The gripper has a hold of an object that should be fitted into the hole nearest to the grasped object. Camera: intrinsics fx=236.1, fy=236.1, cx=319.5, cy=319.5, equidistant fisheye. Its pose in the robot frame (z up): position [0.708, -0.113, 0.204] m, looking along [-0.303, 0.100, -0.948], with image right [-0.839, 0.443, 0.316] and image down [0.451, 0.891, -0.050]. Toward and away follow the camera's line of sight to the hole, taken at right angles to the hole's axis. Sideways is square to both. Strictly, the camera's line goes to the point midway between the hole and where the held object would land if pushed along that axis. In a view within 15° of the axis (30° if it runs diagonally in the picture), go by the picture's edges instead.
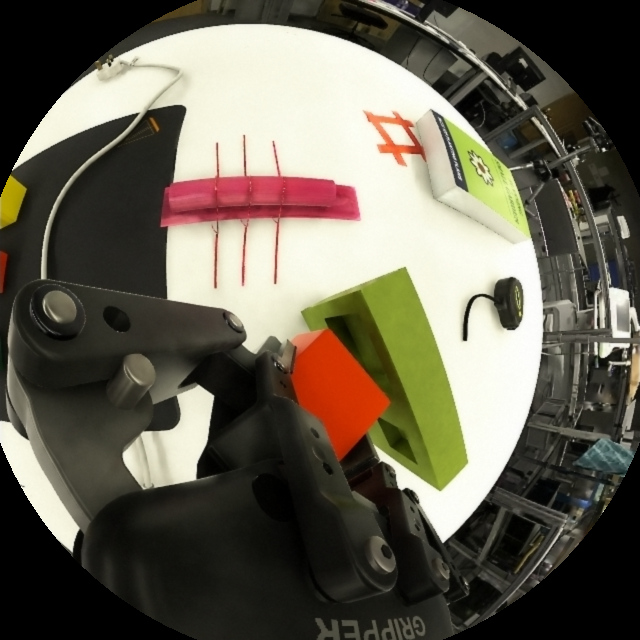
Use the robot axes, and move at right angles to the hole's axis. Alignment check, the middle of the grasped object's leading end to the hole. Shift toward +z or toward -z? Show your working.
Move toward the bottom of the picture ≈ -0.8 mm, along [0.00, 0.95, 0.31]
Move further from the camera ≈ 11.4 mm, along [0.00, 0.31, -0.95]
z: -0.8 × 0.31 + 11.4 × -0.95 = -11.1 mm
Answer: -z
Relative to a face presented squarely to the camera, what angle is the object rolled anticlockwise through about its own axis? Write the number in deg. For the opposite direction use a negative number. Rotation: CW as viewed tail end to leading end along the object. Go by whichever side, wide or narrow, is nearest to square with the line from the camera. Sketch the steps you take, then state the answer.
Across its leading end, its midline runs from (311, 330) to (366, 394)
Square to the camera, that would run from (308, 333) to (373, 395)
So it's rolled about 21° clockwise
Answer: -21
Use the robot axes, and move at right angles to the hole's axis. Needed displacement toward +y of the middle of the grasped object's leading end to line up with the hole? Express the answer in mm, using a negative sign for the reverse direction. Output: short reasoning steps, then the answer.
Move toward the bottom of the picture ≈ -0.8 mm, along [0.00, 0.95, 0.31]
Move further from the camera ≈ 11.4 mm, along [0.00, 0.31, -0.95]
y: -0.8 × 0.95 + 11.4 × 0.31 = 2.8 mm
Answer: +2.8
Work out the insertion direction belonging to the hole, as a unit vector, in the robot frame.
[-1.00, 0.00, 0.00]
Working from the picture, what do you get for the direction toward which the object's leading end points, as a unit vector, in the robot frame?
[-0.97, -0.24, -0.06]
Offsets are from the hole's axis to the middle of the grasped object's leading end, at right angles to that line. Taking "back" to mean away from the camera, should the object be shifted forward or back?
back
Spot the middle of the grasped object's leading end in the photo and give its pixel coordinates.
(340, 364)
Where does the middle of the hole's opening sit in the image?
(356, 353)
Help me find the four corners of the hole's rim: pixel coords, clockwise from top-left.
(323, 318), (358, 312), (395, 396), (354, 380)
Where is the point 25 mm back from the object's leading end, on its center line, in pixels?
(308, 397)
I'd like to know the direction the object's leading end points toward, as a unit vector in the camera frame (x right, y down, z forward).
[0.69, -0.65, 0.33]
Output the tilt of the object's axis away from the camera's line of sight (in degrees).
75°
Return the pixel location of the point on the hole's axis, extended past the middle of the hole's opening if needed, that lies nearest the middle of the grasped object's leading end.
(335, 366)
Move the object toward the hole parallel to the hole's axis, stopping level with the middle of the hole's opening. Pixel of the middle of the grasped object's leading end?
(362, 350)
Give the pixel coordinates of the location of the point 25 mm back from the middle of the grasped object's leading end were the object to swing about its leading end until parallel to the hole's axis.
(301, 388)
